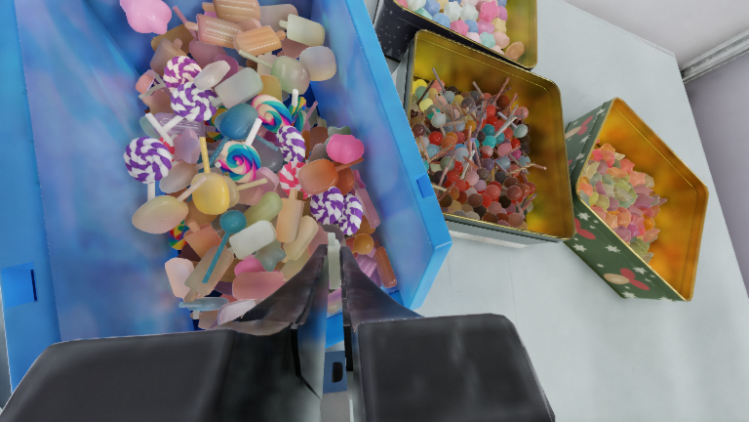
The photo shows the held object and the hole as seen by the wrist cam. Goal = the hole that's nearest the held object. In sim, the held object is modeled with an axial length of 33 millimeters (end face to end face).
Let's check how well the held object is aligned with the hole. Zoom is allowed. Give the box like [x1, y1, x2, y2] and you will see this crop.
[220, 210, 430, 420]
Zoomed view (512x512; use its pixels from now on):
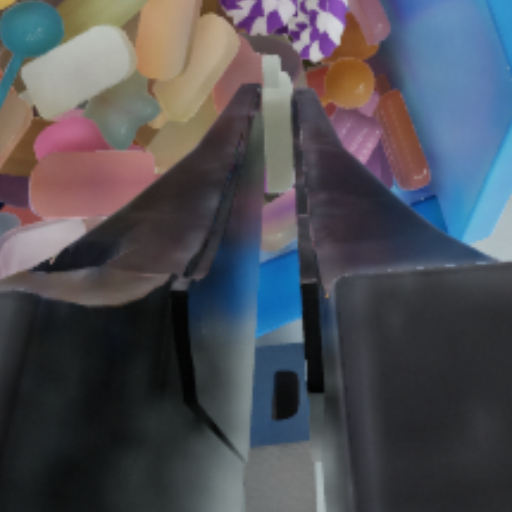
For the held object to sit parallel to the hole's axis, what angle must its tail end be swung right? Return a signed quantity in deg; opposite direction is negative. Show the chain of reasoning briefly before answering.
Leading end at (281, 182)
30 mm back along its center line: (276, 67)
If it were straight, that would be at (275, 59)
The difference has a component of 0.4 px right
At about 4.66 px/mm, that's 0.4 / 4.66 = 0.1 mm
Its tail end leans asin(0.1 / 30) = 0° that way
Answer: 0
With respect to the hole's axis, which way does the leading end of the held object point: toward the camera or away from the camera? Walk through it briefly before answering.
Leading end at (281, 182)
30 mm back along its center line: (276, 67)
If it were straight, that would be at (275, 59)
The difference has a component of 7.0 px toward the camera
At about 1.49 px/mm, that's 7.0 / 1.49 = 4.7 mm
Its tail end leans asin(4.7 / 30) = 9° that way, so its leading end points away from the camera
Answer: Away
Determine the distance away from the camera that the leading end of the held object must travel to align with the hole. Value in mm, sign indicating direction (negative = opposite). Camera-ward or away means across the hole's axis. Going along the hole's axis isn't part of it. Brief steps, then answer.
Leading end at (281, 182), hole at (286, 393)
Gap along the axis ≈ 58.0 mm
Pushed straight in, it lands at (292, 389)
Its miss has a component of 3.3 px away from the camera
Scale that way ≈ 3.21 px/mm
Offset = 3.3 / 3.21 = 1.0 mm
Answer: -1.0
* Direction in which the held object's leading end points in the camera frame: [-0.02, 0.92, 0.39]
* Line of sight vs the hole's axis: 46°
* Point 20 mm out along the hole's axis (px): (282, 325)
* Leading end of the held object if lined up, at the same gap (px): (274, 185)
